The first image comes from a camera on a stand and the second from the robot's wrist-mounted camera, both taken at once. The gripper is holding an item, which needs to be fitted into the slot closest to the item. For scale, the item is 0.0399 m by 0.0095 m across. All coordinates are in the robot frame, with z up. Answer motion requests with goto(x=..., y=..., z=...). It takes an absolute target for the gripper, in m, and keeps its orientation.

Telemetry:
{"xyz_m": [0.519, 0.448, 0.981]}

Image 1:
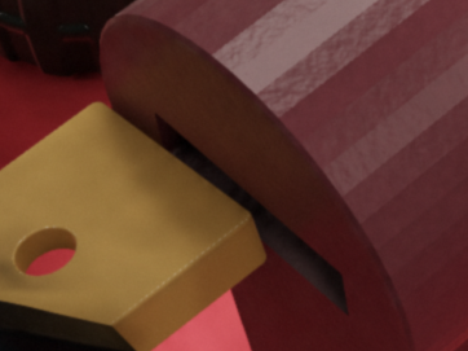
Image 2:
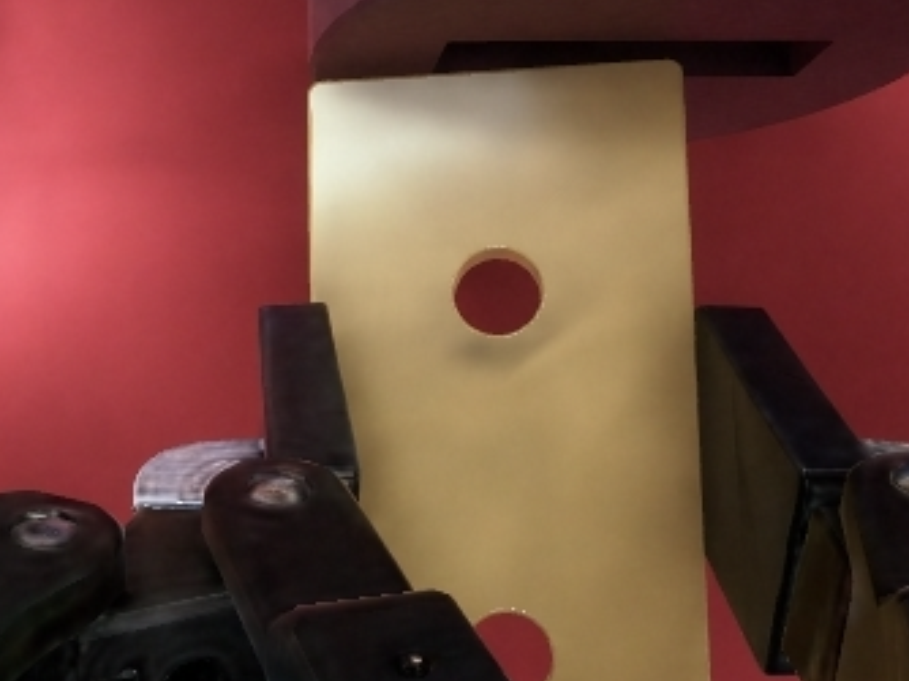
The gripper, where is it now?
[0.519, 0.448, 0.981]
